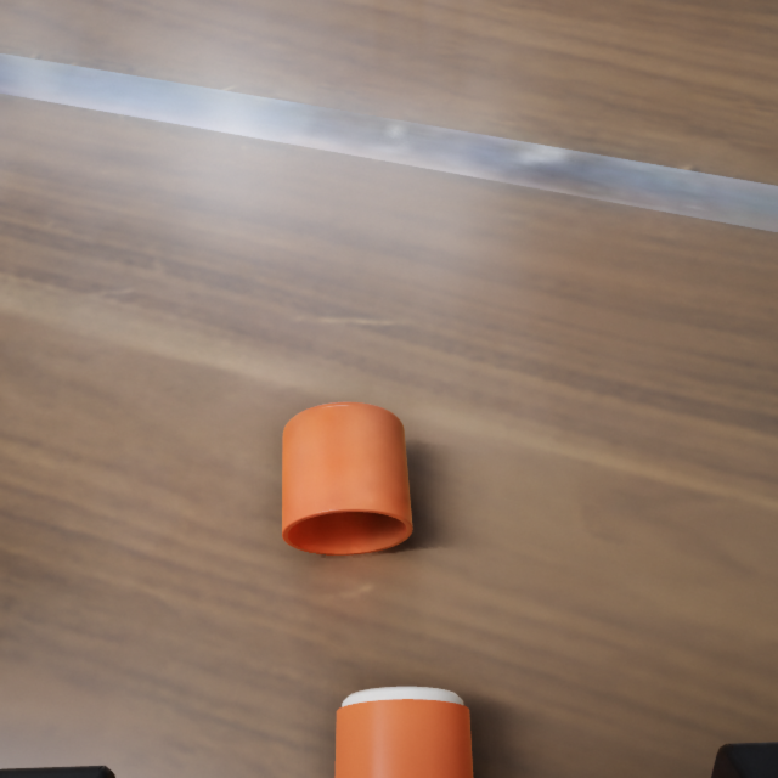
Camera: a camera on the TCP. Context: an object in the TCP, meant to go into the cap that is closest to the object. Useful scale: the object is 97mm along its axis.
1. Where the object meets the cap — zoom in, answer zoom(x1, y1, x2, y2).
zoom(240, 388, 630, 778)
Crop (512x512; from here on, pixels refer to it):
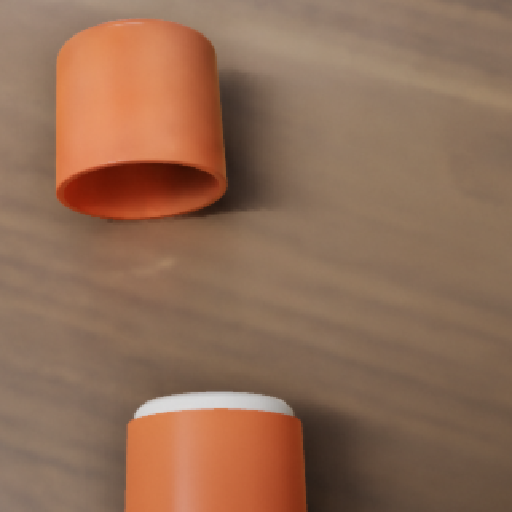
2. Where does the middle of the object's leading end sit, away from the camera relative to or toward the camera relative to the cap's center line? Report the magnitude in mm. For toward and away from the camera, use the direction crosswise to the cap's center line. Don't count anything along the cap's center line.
Toward, 0.9 mm
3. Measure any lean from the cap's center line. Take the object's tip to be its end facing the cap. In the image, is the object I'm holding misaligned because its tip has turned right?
Yes
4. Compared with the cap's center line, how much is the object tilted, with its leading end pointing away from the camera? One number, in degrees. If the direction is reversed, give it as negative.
1
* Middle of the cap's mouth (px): (142,192)
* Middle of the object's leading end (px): (214,407)
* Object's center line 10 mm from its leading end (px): (215,483)
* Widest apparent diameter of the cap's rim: 157 px
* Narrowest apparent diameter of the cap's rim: 54 px
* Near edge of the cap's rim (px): (138,162)
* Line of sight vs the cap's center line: 70°
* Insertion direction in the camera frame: [-0.06, -0.86, 0.50]
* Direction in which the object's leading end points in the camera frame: [-0.01, -0.85, 0.52]
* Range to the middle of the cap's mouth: 17.2 cm
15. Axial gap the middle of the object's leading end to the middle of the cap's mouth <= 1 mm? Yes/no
No
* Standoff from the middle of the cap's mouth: 33.2 mm
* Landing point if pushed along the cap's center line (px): (199,186)
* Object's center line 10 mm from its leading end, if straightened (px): (219,483)
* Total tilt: 3°
